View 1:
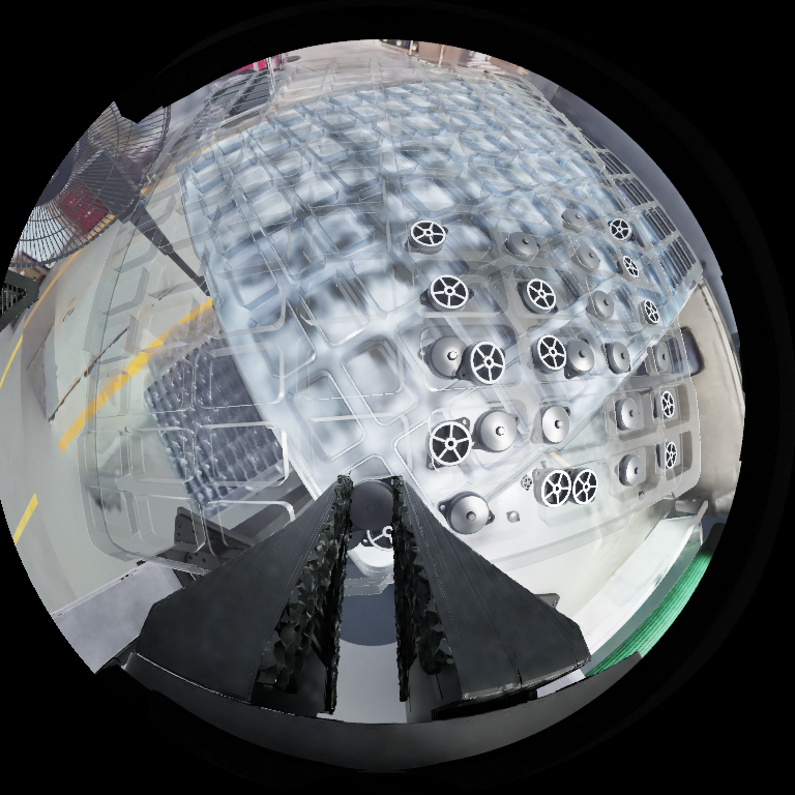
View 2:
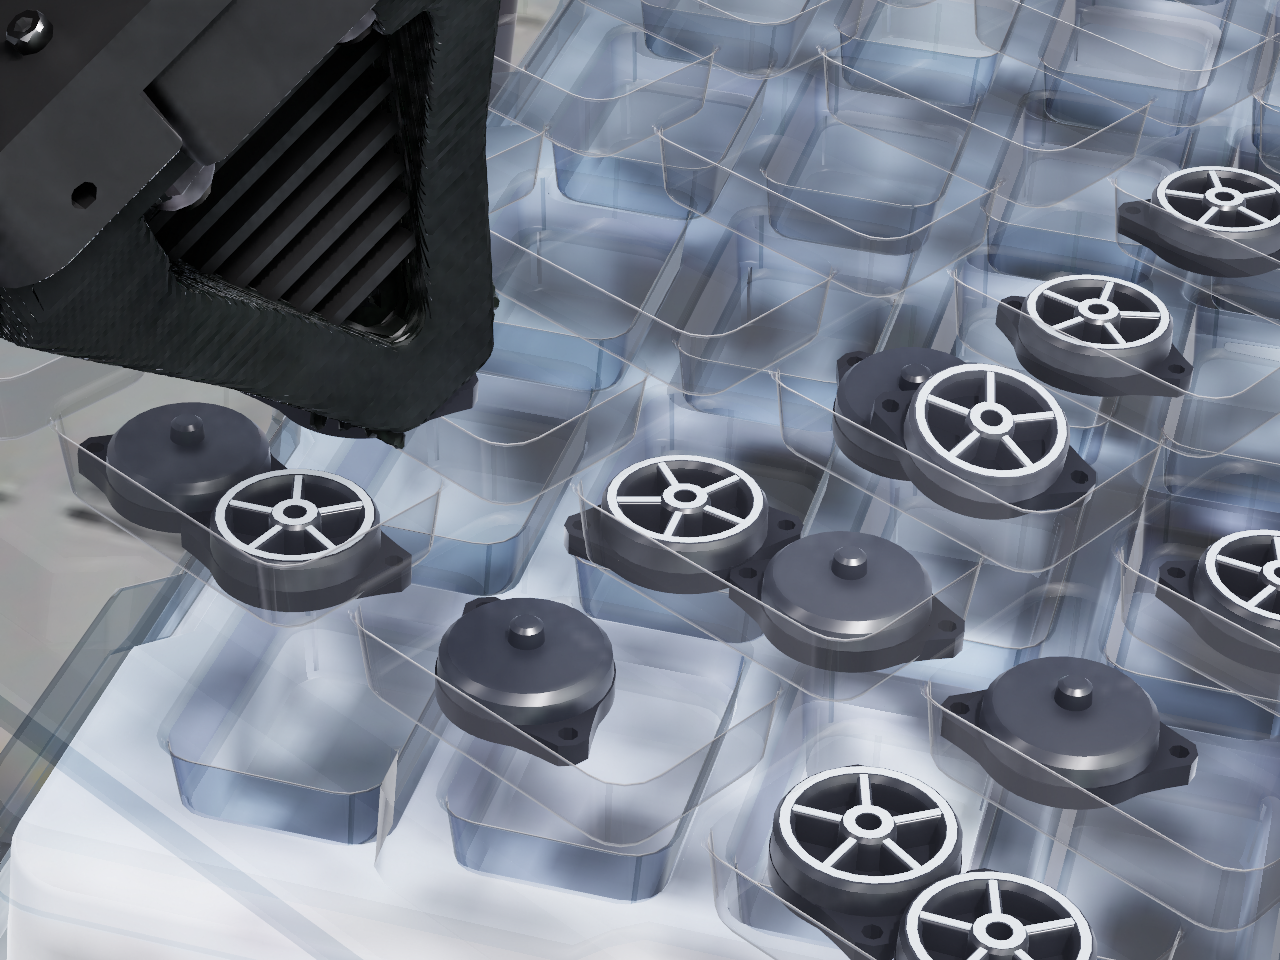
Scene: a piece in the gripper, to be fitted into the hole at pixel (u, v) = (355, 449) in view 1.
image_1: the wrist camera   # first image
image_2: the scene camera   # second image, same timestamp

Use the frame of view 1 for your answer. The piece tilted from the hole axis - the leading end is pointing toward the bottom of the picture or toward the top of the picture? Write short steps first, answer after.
Leading end at x=372, y=503
10 mm back along its center line: x=372, y=509
If it were straight, that would be at x=371, y=510
The difference has a component of 1.0 px toward the top of the picture
At about 2.82 px/mm, that's 1.0 / 2.82 = 0.4 mm
Its back end leans asin(0.4 / 10) = 2° that way, so its leading end points toward the bottom of the picture
=> down
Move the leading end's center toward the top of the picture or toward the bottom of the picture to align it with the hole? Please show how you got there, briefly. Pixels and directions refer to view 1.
Leading end at x=372, y=503, hole at x=355, y=449
Gap along the axis ≈ 3.2 mm
Pushed straight in, it lands at x=372, y=501
Its miss has a component of 52.0 px toward the bottom of the picture
Scale that way ≈ 2.6 px/mm
Offset = 52.0 / 2.6 = 20.0 mm
=> up
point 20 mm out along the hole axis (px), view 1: x=350, y=452
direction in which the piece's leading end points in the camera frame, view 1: [-0.08, 0.16, 0.98]
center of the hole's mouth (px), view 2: x=461, y=335
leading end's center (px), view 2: x=357, y=392
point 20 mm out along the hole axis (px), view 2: x=462, y=186
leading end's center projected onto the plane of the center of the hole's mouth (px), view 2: x=358, y=416
